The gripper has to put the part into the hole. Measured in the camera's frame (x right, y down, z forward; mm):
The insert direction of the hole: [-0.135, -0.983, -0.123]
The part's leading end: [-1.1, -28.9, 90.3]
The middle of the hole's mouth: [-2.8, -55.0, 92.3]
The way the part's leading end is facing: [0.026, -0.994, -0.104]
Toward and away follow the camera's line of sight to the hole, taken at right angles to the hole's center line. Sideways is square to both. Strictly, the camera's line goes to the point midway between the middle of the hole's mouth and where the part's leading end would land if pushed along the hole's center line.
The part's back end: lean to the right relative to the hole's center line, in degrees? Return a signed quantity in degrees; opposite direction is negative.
-9.2
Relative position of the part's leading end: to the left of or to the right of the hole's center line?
Left
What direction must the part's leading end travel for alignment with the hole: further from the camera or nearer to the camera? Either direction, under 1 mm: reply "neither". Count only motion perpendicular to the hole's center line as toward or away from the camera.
Further
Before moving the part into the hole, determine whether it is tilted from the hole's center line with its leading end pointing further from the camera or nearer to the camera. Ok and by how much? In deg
Further, 1.4°
